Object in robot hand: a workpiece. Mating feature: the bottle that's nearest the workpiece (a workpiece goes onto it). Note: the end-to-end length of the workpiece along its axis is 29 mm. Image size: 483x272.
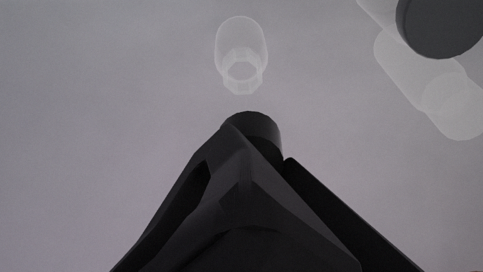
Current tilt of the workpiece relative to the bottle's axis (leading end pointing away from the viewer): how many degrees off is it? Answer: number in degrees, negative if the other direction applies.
-6

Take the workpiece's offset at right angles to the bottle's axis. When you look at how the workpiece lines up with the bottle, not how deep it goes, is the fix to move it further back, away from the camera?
No

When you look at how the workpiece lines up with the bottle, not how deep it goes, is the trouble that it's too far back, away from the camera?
Yes
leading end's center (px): (249, 138)
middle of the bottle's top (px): (242, 76)
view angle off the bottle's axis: 21°
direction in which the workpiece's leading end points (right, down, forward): [-0.01, -0.54, 0.84]
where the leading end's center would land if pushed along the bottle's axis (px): (245, 98)
